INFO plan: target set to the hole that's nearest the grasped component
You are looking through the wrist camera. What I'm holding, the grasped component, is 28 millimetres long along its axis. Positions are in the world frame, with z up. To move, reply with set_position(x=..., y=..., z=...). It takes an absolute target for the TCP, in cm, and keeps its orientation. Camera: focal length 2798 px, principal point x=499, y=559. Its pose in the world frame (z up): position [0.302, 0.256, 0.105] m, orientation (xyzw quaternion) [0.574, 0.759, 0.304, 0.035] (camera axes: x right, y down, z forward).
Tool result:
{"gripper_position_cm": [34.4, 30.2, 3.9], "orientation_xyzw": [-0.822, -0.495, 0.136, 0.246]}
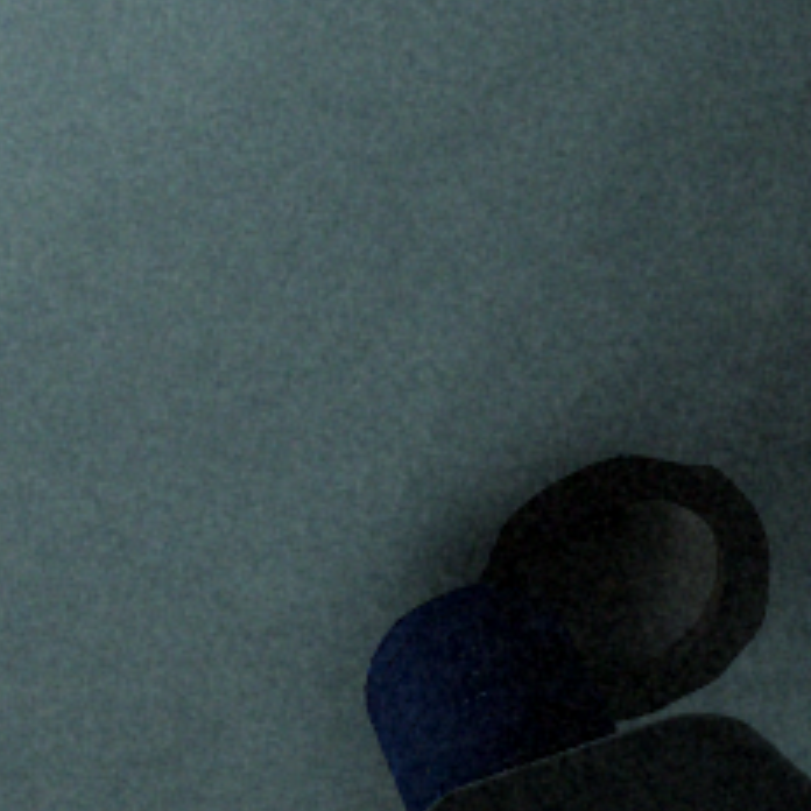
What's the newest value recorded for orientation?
[-0.822, -0.495, 0.136, 0.246]
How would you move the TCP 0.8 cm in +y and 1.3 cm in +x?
set_position(x=35.7, y=31.0, z=3.9)
